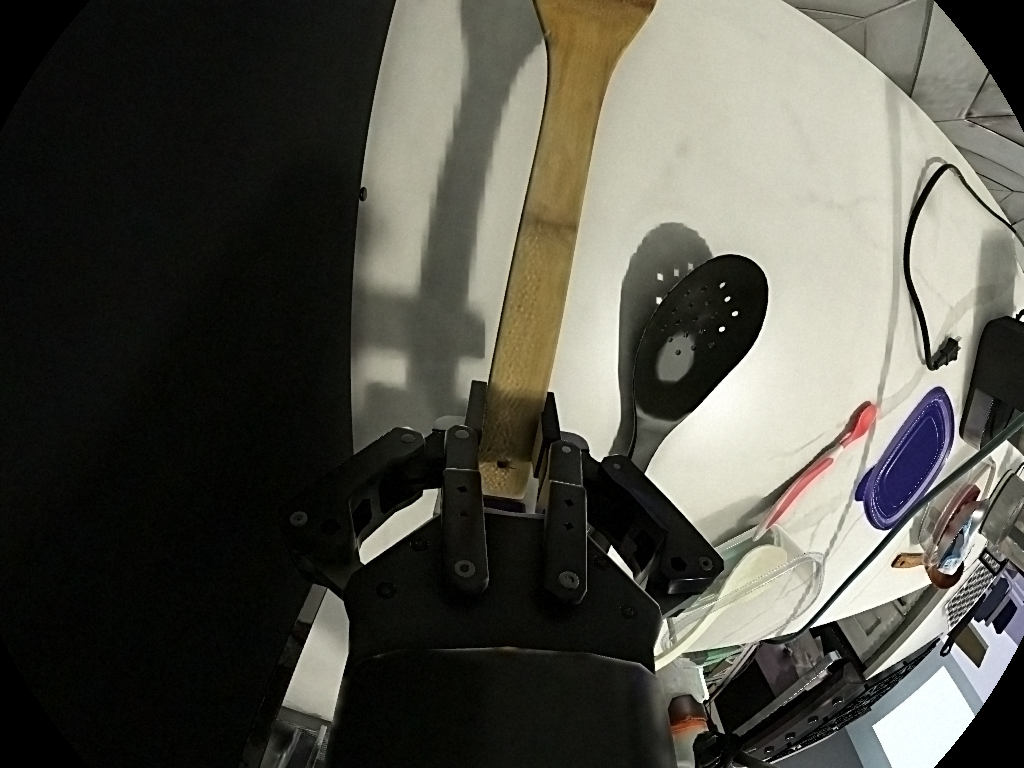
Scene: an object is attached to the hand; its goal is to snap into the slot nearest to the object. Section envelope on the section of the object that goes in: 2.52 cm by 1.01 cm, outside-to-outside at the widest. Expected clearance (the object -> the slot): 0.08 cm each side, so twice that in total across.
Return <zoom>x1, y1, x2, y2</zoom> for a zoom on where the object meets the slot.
<zoom>340, 260, 670, 590</zoom>
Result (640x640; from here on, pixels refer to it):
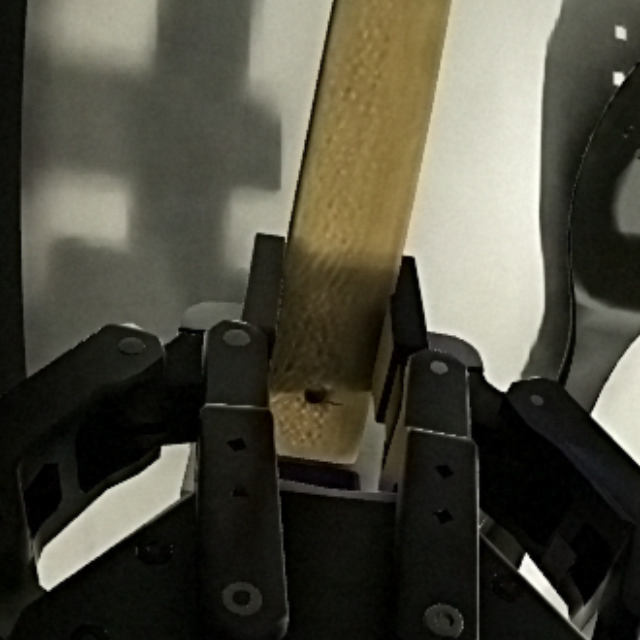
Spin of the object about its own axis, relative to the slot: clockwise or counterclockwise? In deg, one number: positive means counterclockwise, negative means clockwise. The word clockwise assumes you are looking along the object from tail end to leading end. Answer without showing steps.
1
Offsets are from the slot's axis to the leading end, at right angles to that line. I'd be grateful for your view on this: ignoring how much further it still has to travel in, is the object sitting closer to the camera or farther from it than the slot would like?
farther
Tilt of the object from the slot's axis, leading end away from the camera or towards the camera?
towards
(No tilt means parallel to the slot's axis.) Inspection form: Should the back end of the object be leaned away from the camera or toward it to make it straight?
The back end should be leaned 3° toward the camera.
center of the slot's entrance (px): (298, 479)
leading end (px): (304, 449)
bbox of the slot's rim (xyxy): [240, 456, 355, 503]
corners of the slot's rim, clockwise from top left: (244, 456), (353, 472), (355, 503), (240, 487)
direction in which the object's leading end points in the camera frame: [-0.18, 0.93, 0.31]
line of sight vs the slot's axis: 51°
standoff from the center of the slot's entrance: 2.6 mm
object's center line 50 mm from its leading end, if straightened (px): (343, 263)
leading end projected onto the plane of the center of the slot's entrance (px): (302, 458)
